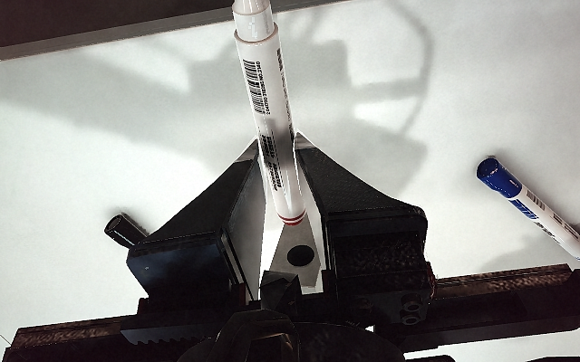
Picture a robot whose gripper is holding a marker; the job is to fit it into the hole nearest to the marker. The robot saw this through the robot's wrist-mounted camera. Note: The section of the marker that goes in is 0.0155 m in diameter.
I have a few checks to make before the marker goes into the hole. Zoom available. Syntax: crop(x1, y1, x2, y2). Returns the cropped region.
crop(220, 90, 450, 320)
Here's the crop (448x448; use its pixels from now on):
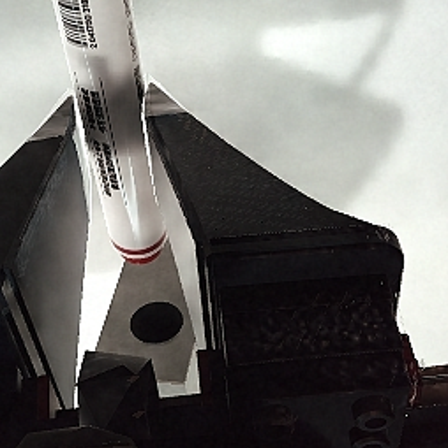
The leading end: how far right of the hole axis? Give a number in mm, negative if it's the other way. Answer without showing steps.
0.2
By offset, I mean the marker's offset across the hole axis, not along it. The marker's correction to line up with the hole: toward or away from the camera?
Away
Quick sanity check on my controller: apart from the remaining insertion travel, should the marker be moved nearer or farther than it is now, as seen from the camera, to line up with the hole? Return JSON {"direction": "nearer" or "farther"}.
{"direction": "farther"}
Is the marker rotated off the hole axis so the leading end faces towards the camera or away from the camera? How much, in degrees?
13° away
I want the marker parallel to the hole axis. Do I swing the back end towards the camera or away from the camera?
away
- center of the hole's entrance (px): [156, 322]
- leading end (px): [140, 247]
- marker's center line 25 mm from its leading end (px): [130, 193]
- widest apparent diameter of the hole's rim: 54 px
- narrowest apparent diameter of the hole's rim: 41 px
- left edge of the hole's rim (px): [130, 327]
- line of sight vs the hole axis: 41°
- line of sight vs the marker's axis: 33°
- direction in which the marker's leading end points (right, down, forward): [0.11, 0.61, 0.79]
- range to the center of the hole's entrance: 25.7 cm
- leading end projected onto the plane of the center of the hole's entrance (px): [158, 328]
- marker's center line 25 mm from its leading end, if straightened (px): [125, 178]
